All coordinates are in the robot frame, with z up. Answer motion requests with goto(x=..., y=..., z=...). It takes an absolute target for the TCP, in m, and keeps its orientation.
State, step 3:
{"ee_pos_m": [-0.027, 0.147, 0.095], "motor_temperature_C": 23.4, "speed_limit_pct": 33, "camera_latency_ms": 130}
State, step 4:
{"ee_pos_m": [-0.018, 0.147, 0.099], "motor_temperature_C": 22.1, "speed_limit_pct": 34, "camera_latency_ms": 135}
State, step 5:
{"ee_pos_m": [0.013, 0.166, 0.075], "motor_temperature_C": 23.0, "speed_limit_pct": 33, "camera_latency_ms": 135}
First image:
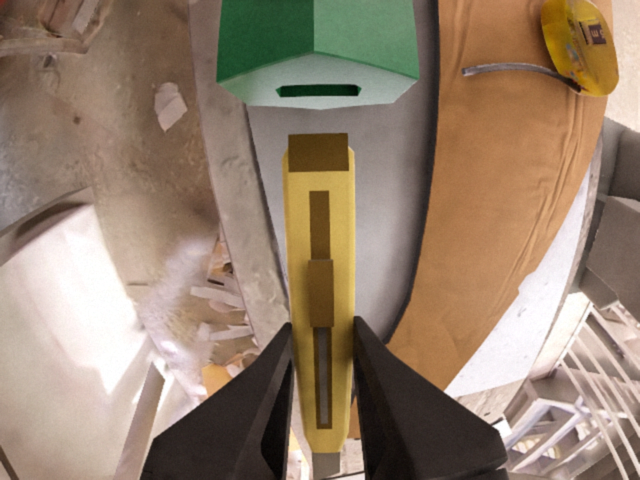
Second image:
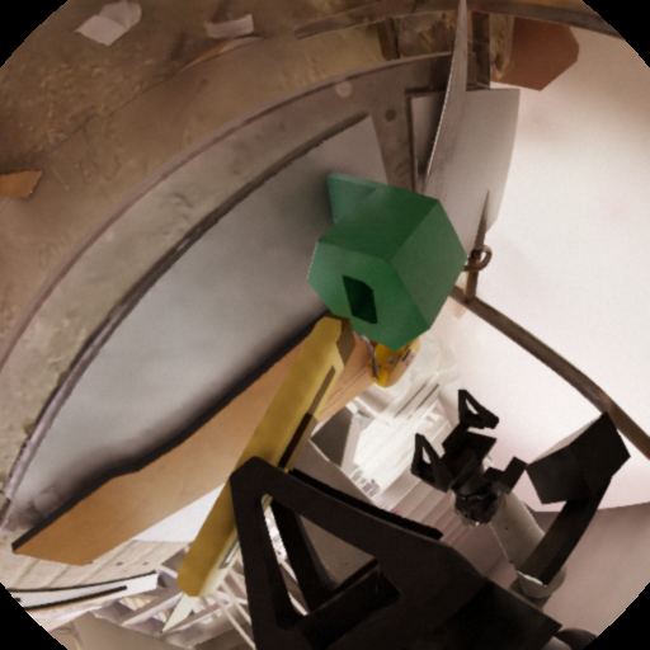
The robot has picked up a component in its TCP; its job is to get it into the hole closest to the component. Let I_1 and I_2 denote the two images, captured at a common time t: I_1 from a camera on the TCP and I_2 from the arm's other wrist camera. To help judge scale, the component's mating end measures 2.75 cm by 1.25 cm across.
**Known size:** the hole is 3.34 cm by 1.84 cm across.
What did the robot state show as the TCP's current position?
[0.013, 0.166, 0.075]
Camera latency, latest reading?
135 ms
